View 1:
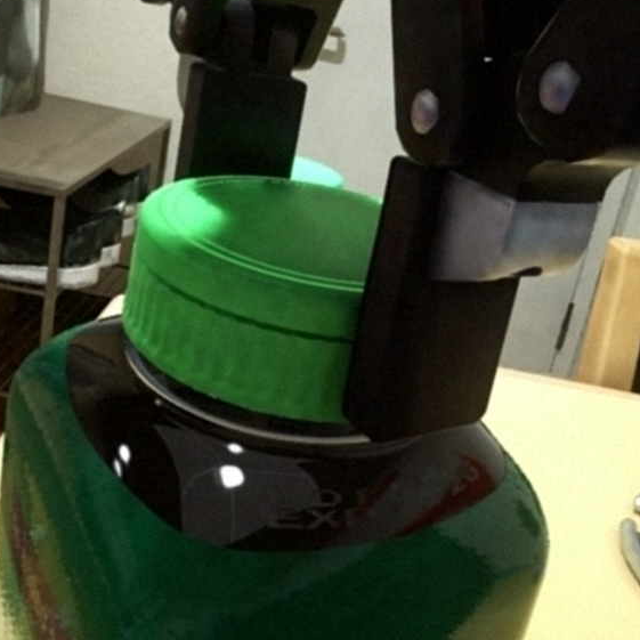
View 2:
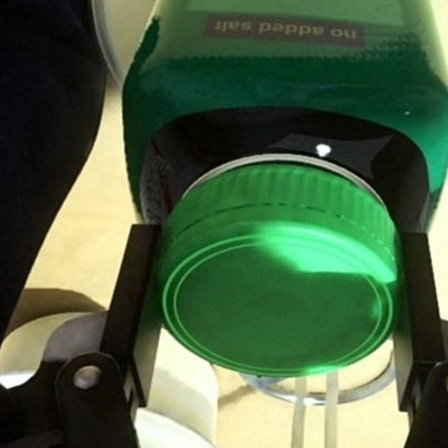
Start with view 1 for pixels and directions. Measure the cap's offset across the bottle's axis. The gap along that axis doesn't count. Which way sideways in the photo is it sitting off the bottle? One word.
right
